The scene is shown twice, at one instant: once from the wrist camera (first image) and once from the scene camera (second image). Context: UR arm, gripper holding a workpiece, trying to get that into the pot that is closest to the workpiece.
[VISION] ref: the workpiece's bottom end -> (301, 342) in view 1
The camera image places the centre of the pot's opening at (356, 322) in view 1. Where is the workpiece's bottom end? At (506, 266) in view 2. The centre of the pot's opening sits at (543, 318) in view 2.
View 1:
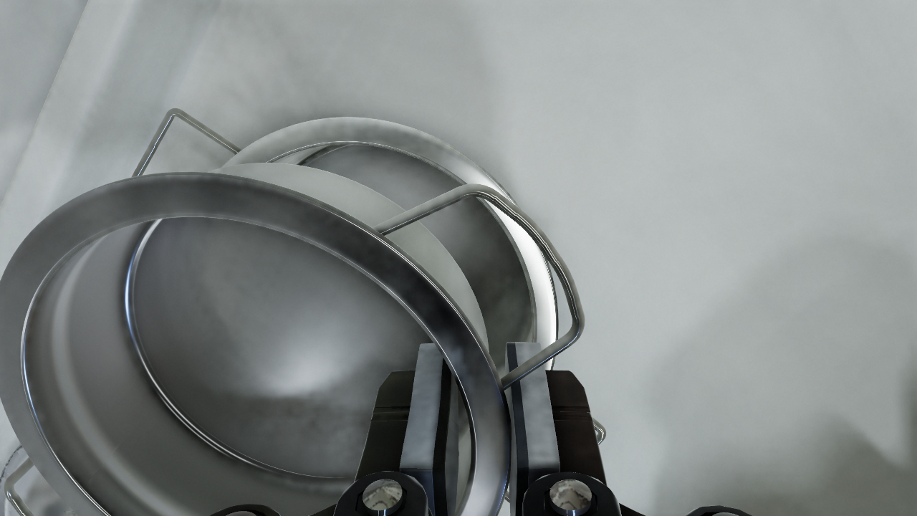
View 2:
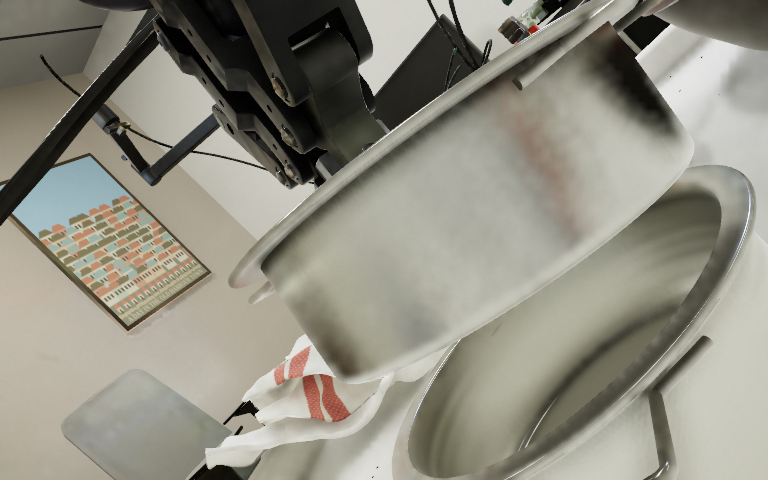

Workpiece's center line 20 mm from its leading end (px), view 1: (265, 397)
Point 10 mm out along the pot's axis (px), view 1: (343, 336)
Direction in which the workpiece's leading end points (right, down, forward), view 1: [0.14, -0.43, 0.89]
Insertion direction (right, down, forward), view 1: [0.15, -0.25, 0.96]
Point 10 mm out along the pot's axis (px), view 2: (512, 287)
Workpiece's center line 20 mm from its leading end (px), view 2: (452, 189)
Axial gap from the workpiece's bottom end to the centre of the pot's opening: 16 mm
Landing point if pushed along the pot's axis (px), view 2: (558, 318)
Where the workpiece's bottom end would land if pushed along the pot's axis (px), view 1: (326, 318)
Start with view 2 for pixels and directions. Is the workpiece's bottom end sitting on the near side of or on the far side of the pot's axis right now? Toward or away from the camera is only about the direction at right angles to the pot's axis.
Near side
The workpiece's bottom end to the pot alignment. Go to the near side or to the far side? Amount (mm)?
7 mm to the far side
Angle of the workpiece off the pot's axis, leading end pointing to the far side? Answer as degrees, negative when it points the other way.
-4
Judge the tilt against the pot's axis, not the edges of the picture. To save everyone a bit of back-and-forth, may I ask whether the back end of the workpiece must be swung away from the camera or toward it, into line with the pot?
Toward
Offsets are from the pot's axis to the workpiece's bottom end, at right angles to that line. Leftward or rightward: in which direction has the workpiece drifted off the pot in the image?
Rightward
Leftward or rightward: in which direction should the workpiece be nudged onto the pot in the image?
Leftward
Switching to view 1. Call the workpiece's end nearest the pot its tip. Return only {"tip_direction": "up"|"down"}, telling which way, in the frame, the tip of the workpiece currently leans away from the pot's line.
{"tip_direction": "up"}
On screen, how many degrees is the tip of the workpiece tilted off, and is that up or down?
11°, up
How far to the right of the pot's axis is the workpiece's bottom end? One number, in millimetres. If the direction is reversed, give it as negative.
-8
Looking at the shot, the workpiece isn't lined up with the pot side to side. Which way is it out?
Left
